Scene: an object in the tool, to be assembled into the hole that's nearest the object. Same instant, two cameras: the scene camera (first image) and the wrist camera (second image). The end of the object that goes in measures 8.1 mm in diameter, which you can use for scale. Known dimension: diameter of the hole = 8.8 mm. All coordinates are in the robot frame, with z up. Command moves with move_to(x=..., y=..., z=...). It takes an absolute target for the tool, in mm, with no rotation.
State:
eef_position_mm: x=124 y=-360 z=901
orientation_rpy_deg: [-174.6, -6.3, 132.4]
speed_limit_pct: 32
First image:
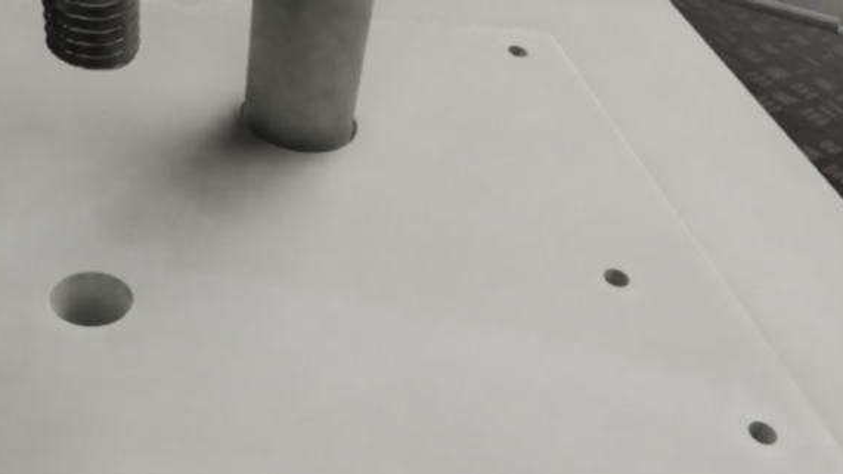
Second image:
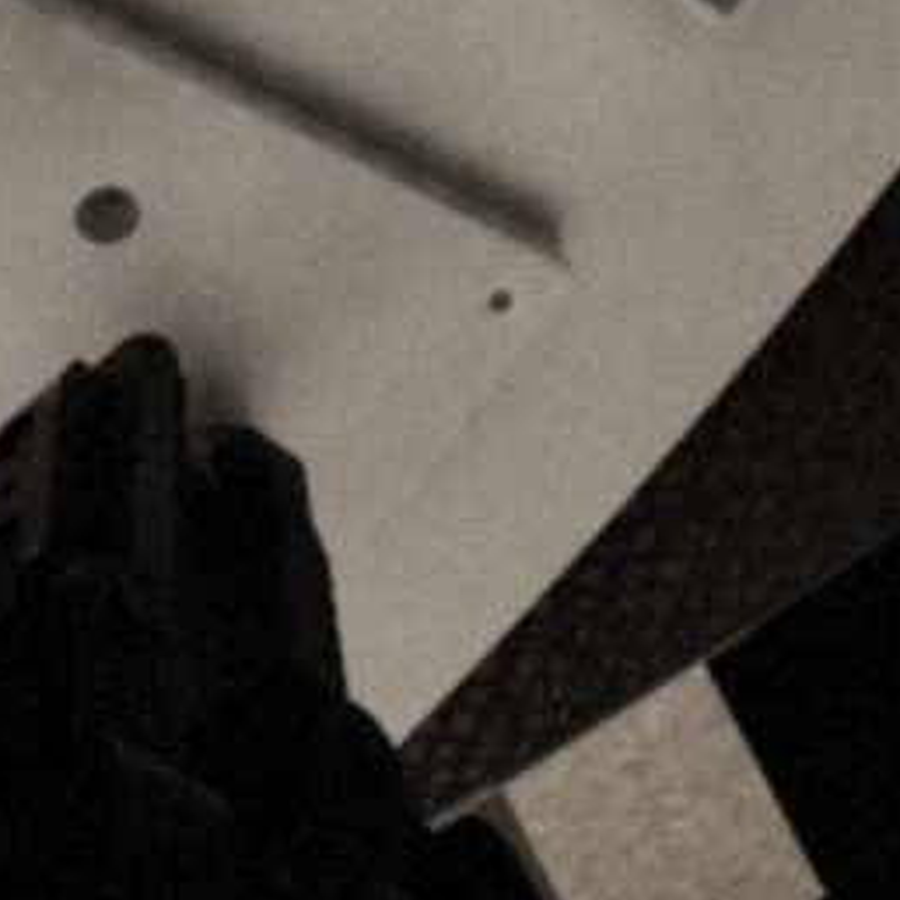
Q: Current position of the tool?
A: x=124 y=-360 z=901
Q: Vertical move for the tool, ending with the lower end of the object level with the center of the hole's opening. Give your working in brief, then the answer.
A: Now at x=124 y=-360 z=901
Move by x=0 y=0 z=-30
x: 124 + 0 = 124
y: -360 + 0 = -360
z: 901 - 30 = 871
So: move_to(x=124, y=-360, z=871)
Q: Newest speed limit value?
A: 32%
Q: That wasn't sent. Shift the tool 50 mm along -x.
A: move_to(x=74, y=-360, z=901)
